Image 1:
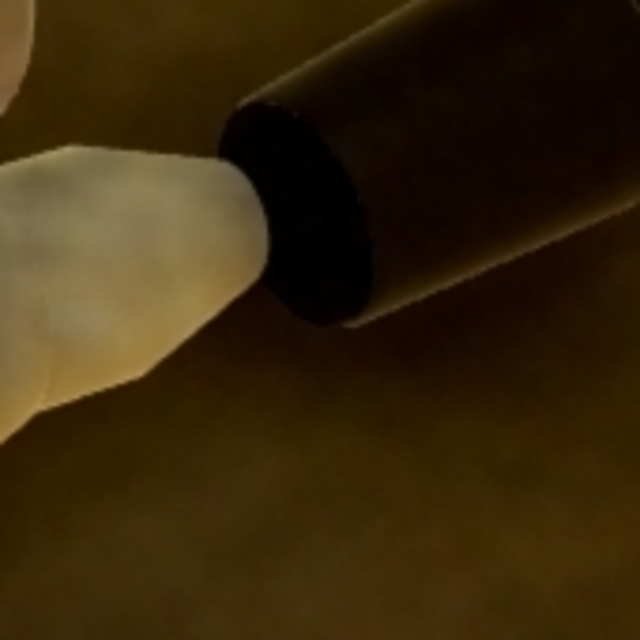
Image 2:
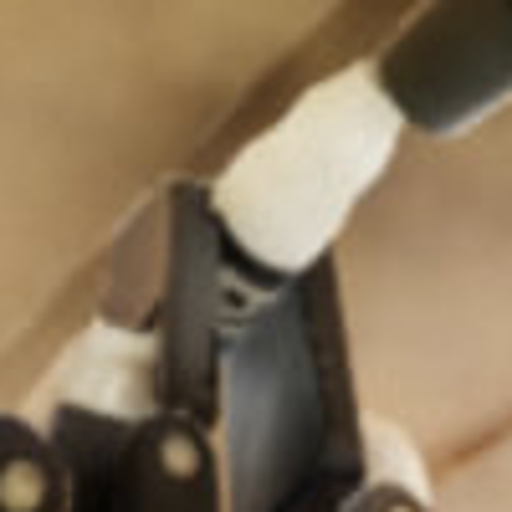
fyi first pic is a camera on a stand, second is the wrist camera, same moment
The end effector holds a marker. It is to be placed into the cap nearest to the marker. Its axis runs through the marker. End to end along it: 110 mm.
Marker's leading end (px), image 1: (226, 224)
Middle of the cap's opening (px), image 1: (297, 214)
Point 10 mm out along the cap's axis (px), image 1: (167, 279)
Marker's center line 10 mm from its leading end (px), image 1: (96, 264)
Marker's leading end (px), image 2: (387, 80)
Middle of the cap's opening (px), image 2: (421, 85)
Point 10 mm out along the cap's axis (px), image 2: (375, 124)
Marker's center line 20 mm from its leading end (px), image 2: (302, 176)
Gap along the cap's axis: 2.7 mm
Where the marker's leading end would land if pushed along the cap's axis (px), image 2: (400, 69)
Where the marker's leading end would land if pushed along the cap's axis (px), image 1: (260, 207)

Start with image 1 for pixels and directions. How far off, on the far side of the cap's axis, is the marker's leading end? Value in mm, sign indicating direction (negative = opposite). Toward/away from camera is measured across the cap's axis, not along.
+3.5

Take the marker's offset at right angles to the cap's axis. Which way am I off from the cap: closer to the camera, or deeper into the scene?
Deeper into the scene.

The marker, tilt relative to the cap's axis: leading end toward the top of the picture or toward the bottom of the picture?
Down

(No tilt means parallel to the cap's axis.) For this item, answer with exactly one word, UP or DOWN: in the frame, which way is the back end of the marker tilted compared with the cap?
UP

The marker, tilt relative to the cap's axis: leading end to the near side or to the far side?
Far side

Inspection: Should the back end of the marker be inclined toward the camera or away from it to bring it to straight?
The back end should be inclined 6° away from the camera.

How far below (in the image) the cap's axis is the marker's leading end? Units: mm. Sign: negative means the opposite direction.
-1.4

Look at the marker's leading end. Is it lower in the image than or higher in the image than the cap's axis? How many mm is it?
1.4 mm higher
